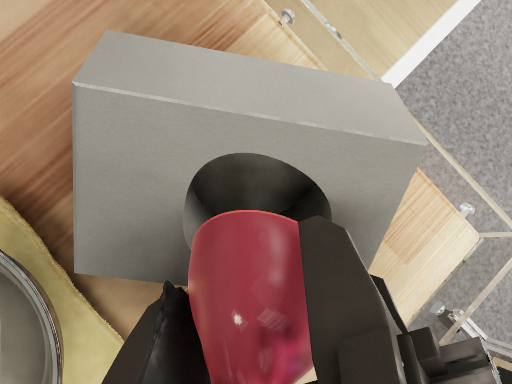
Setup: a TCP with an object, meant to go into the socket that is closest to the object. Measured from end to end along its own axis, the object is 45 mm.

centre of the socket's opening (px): (253, 218)
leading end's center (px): (255, 258)
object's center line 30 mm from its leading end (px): (258, 355)
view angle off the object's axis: 53°
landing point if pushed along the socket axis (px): (254, 245)
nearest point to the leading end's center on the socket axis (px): (254, 231)
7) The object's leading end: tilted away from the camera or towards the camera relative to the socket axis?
towards
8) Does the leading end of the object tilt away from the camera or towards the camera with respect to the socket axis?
towards
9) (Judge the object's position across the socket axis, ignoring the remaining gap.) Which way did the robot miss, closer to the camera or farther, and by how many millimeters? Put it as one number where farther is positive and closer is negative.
+10.2 mm
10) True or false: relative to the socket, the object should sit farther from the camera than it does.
False
